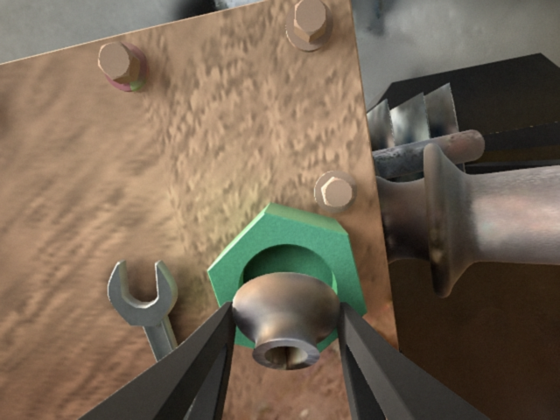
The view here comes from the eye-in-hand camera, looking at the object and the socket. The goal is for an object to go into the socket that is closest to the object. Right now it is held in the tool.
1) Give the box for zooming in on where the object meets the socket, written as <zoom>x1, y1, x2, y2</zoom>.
<zoom>190, 180, 400, 390</zoom>
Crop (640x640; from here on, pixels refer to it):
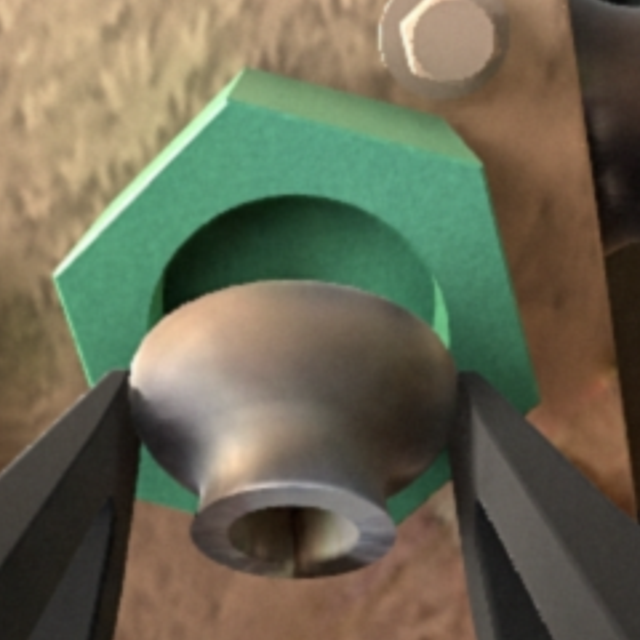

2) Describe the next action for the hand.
Swing the object's rear end 28° closer to the camera, pivoting on its leading end. Then guide it straight in.

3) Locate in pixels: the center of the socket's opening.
(296, 340)

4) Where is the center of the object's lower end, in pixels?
(293, 374)

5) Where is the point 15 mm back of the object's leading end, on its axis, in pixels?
(293, 488)

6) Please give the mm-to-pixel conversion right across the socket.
6.8

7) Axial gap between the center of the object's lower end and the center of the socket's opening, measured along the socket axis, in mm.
10.9 mm

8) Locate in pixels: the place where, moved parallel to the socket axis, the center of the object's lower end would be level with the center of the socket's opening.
(294, 336)
